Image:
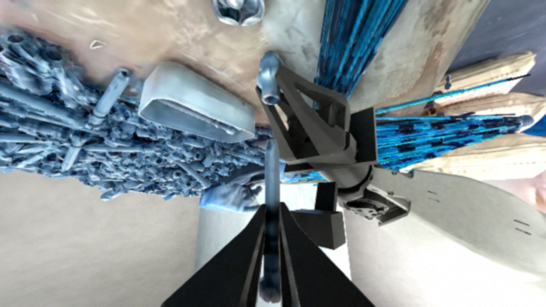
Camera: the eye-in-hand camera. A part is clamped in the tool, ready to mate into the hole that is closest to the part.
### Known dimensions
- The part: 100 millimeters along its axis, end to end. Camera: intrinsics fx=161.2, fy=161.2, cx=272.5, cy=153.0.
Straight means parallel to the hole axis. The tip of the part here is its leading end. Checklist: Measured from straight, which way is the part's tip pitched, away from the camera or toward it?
The tip is pitched 2° toward the camera.

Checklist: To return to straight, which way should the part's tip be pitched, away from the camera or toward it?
The tip should be pitched 2° away from the camera.

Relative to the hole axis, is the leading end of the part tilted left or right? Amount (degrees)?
0°

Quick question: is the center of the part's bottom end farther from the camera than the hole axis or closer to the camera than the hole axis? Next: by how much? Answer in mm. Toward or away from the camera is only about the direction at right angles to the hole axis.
Closer, 0.4 mm

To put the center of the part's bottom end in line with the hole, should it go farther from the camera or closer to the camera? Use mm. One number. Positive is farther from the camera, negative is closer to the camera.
0.4

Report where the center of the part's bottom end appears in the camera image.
(272, 140)

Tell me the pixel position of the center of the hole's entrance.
(271, 100)

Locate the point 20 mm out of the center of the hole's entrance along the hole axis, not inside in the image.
(271, 122)

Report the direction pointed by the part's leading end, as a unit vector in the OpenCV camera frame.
[-0.01, -0.98, 0.22]

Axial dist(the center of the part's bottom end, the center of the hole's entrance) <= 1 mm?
No

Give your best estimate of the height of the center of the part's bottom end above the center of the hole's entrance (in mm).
34.3 mm

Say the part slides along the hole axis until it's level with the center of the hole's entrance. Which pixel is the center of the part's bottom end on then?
(271, 99)

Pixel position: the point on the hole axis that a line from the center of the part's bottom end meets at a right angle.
(271, 140)
